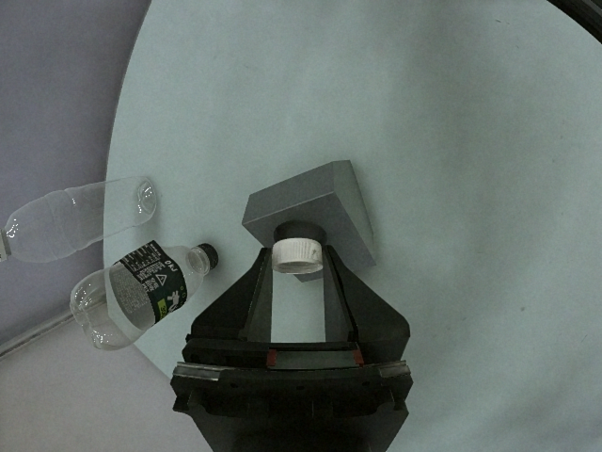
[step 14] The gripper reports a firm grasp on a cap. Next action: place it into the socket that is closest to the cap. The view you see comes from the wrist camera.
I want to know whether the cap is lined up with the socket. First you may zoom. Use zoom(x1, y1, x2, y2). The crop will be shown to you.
zoom(250, 180, 360, 290)
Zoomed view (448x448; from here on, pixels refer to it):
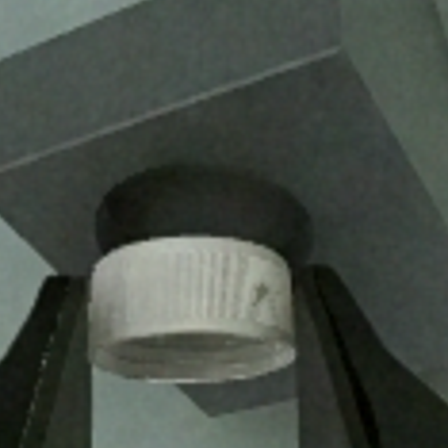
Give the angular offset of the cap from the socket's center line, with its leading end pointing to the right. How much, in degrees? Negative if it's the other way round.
-6
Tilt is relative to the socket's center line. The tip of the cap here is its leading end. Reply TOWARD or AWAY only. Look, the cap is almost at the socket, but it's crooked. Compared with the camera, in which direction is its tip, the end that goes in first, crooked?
TOWARD
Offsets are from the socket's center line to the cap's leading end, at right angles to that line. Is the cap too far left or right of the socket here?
left
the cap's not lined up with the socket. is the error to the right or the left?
to the left
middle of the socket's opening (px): (203, 237)
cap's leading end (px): (190, 267)
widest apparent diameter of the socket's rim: 221 px
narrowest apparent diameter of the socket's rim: 138 px
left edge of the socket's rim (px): (93, 227)
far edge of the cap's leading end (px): (184, 297)
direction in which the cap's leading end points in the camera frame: [-0.02, -0.92, 0.40]
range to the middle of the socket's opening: 16.5 cm
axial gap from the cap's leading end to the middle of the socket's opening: 6.0 mm
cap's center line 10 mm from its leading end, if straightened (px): (184, 323)
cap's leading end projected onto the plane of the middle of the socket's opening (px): (193, 236)
